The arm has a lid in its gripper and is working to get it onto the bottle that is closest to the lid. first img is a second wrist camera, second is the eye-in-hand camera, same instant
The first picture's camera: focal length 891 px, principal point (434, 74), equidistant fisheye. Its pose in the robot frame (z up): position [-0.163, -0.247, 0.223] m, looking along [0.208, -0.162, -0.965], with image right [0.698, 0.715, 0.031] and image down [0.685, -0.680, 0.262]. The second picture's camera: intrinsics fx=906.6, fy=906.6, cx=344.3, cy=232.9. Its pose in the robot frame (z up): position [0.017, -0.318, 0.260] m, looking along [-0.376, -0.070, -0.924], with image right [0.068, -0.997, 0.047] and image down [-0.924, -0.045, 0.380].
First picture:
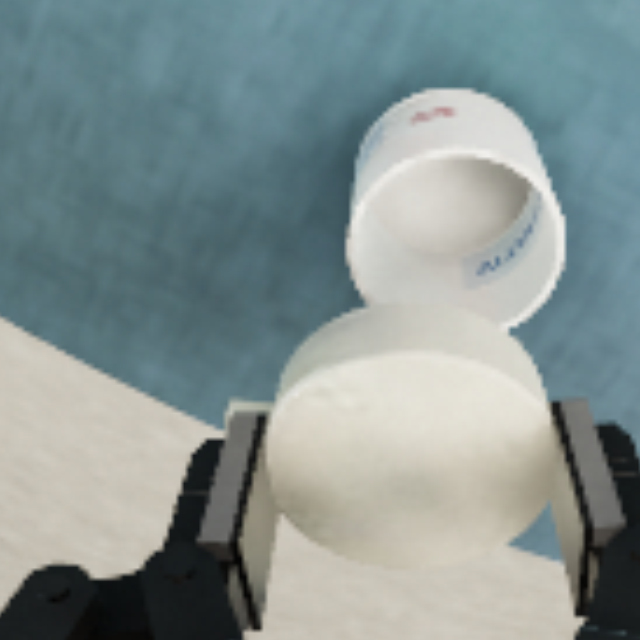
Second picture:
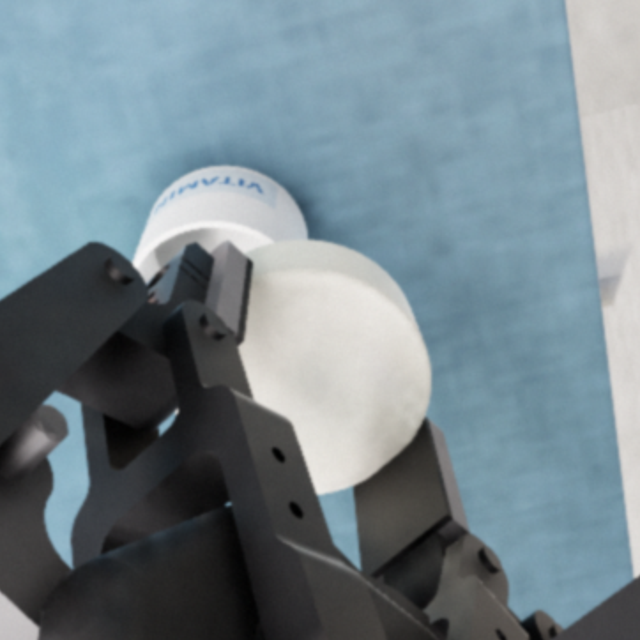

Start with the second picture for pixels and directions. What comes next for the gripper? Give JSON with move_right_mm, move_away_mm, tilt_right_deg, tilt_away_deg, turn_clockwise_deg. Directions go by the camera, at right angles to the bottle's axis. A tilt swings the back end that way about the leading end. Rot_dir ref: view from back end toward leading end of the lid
{"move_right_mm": -21.6, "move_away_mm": 8.2, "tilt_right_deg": -1, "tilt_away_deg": 1, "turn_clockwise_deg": 0}
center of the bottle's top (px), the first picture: (457, 250)
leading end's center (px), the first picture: (410, 412)
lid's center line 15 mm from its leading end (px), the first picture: (411, 461)
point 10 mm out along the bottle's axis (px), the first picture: (459, 271)
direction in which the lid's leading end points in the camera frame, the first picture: [-0.03, -0.28, 0.96]
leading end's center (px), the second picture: (301, 346)
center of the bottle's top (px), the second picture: (215, 306)
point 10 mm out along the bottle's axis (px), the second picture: (212, 324)
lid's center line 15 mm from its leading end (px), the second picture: (302, 380)
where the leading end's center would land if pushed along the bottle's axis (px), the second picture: (300, 285)
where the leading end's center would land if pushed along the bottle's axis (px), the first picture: (409, 329)
